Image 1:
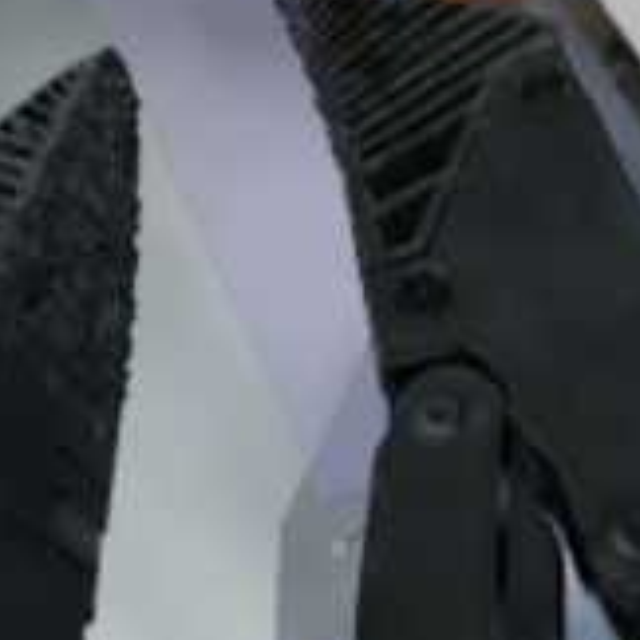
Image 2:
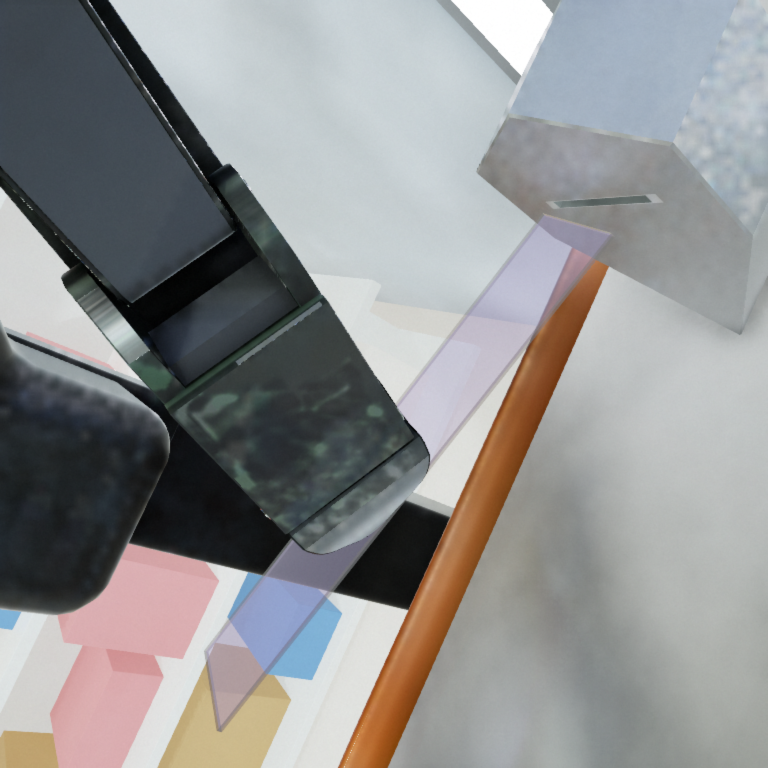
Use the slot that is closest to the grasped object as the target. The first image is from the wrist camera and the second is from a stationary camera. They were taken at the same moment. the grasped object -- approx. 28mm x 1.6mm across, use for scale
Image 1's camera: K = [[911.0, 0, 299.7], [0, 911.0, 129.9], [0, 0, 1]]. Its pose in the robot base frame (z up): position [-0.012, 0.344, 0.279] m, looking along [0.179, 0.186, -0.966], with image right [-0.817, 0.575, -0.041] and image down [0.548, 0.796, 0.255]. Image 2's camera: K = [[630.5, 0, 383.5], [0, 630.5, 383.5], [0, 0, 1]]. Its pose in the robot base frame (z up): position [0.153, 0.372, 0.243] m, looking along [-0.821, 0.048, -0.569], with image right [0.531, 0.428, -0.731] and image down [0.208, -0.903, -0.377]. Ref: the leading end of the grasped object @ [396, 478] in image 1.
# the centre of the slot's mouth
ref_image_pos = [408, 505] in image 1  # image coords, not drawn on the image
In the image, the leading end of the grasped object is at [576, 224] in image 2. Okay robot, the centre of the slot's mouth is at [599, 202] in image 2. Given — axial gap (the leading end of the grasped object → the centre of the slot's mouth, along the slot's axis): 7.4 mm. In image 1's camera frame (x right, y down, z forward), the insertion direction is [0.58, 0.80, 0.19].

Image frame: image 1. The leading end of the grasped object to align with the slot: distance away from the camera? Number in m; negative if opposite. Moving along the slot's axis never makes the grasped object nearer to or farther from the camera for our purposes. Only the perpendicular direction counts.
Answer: 0.0026
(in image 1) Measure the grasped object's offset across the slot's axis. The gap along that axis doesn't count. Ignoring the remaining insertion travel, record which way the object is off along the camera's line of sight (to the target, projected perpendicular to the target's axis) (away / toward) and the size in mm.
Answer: Toward, 2.6 mm
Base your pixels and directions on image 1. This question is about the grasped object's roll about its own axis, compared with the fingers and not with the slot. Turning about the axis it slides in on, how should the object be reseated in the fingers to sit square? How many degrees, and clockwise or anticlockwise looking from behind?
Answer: 5.8 degrees clockwise
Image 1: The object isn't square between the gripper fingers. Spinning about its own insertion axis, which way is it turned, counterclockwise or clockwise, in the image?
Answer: counterclockwise
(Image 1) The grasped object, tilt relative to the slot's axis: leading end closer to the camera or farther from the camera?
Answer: farther
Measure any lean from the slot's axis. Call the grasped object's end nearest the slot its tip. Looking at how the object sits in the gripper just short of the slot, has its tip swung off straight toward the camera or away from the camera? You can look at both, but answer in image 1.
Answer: Its tip has swung 9.5° away from the camera.
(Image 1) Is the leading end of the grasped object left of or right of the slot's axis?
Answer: right
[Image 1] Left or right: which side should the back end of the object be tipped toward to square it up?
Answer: Left
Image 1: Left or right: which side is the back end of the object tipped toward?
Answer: Right
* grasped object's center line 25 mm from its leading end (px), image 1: [350, 370]
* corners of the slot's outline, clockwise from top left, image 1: [343, 538], [472, 461], [475, 470], [344, 549]
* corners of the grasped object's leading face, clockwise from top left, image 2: [542, 213], [611, 232], [614, 236], [546, 216]
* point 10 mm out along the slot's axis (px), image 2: [582, 237]
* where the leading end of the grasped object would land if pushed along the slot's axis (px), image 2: [588, 198]
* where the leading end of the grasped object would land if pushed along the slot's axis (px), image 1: [418, 507]
